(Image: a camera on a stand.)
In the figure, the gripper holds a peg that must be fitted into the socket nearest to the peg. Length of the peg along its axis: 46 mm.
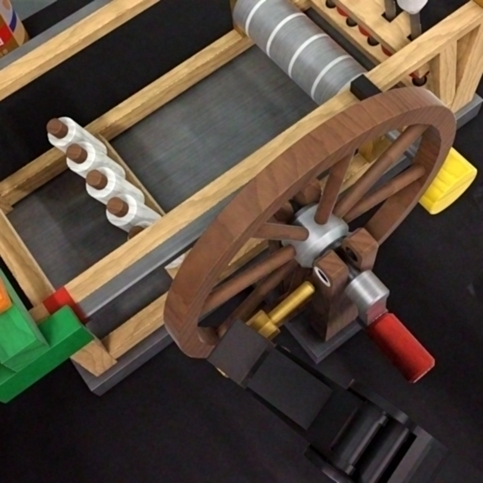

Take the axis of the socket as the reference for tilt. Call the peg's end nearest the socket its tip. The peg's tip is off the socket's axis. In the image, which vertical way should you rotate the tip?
Down
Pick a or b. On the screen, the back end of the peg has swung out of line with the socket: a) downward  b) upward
a
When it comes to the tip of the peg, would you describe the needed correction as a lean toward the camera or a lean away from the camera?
Away
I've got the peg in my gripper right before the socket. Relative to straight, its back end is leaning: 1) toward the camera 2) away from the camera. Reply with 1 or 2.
2
